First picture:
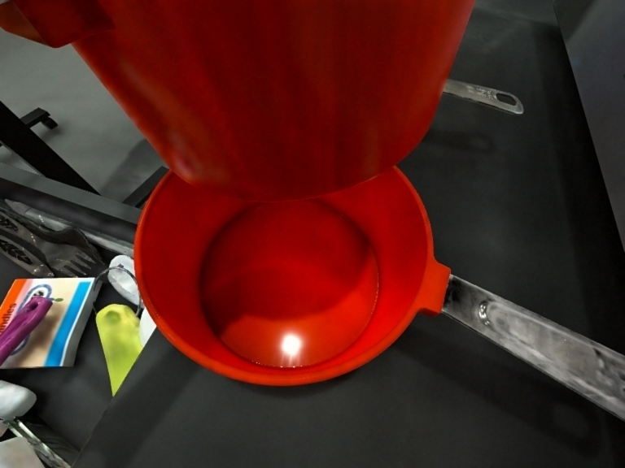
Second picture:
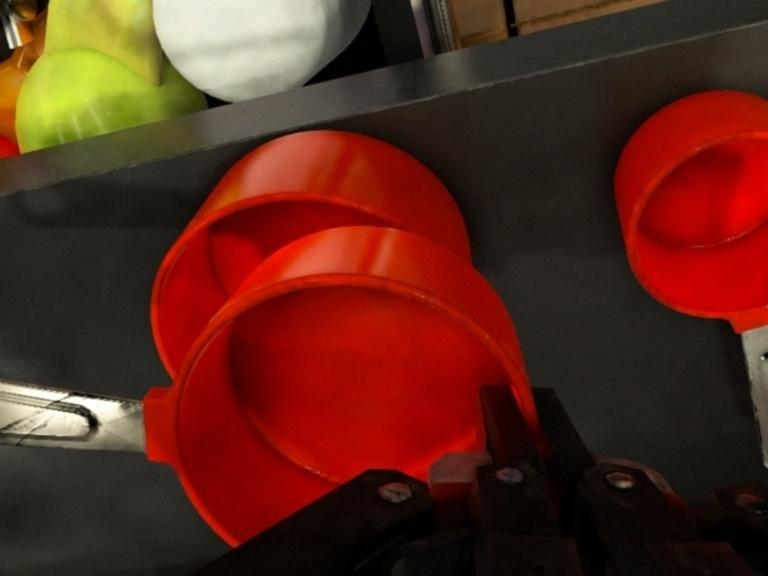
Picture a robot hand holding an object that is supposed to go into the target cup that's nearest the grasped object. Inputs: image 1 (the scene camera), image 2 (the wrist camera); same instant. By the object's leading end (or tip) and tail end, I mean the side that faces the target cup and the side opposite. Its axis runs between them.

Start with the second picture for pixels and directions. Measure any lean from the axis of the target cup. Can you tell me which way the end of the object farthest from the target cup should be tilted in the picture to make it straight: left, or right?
Right
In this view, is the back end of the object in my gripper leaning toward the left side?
Yes
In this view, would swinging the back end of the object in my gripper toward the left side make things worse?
Yes
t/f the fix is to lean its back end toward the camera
false
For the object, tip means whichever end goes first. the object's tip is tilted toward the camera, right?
no
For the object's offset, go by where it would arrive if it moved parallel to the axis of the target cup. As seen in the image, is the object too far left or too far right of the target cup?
Too far right
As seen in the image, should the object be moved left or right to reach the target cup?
Left
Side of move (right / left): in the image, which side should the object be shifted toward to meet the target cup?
Left
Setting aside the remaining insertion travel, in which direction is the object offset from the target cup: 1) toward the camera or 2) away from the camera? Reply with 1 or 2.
1
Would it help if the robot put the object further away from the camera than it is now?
Yes
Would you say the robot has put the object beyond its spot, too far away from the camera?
No
